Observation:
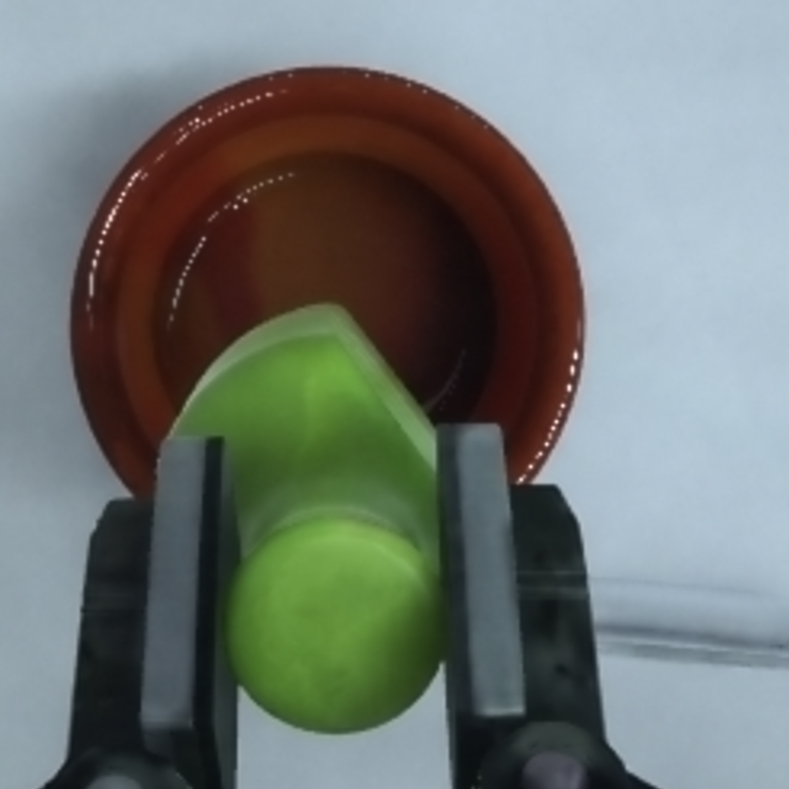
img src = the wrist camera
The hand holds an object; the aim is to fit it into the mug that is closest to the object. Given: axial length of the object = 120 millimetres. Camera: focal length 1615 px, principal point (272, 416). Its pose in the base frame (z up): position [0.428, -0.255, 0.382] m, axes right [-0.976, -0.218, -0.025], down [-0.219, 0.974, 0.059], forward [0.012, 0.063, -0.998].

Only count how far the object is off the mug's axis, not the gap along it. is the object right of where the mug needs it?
yes
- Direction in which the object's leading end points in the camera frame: [0.04, -0.18, 0.98]
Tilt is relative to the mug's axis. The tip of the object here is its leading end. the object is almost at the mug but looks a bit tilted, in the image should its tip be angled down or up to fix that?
its tip should be angled down.
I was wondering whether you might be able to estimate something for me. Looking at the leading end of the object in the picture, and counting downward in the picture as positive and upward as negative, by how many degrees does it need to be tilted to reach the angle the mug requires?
+7°
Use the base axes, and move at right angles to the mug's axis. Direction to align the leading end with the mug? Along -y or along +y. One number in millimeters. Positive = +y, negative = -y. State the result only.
-11.9
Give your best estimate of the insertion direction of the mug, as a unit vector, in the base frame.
[0.00, 0.00, -1.00]
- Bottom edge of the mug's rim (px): (325, 562)
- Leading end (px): (332, 402)
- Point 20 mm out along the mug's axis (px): (326, 327)
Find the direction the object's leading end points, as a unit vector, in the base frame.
[0.02, -0.12, -0.99]
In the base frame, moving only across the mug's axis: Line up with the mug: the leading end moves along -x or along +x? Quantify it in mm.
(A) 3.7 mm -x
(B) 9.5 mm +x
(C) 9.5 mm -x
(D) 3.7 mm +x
D
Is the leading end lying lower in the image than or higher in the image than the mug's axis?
Lower
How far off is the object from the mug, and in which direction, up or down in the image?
12.4 mm down
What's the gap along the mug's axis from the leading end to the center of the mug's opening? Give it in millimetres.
Unclear from nearly end-on: roughly 6 to 35 mm. A look from the side would help.
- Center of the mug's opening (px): (325, 327)
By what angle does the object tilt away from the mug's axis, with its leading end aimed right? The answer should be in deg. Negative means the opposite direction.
+1
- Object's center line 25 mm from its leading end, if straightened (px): (334, 411)
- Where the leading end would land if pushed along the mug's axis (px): (331, 397)
